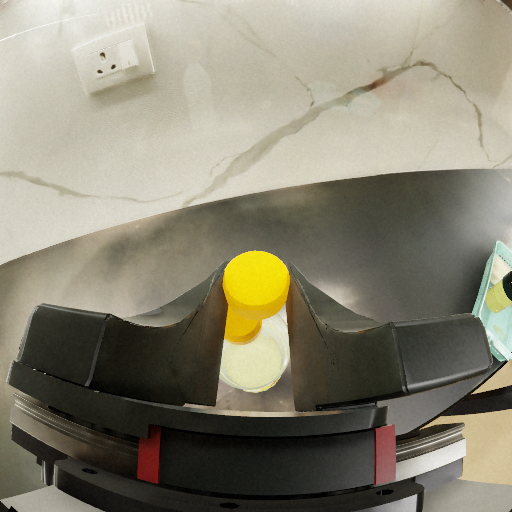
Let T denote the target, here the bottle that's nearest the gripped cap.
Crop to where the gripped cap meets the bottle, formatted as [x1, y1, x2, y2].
[190, 220, 330, 360]
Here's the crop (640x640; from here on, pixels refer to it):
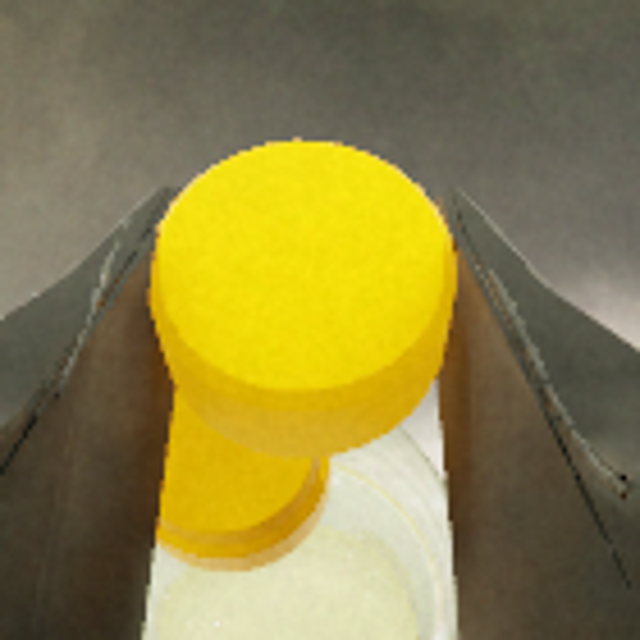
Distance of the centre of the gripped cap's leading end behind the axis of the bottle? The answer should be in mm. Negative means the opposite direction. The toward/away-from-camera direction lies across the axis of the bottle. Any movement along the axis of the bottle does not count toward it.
0.6
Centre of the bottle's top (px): (219, 440)
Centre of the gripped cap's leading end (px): (304, 327)
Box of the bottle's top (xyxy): [125, 353, 314, 532]
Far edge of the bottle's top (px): (204, 352)
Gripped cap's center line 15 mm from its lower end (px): (301, 262)
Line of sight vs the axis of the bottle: 20 degrees
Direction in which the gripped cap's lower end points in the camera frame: [0.02, 0.57, 0.82]
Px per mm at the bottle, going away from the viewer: 6.7
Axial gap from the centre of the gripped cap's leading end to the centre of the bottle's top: 31.2 mm
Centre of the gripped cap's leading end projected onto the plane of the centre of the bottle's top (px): (311, 418)
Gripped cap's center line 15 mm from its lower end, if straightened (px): (299, 267)
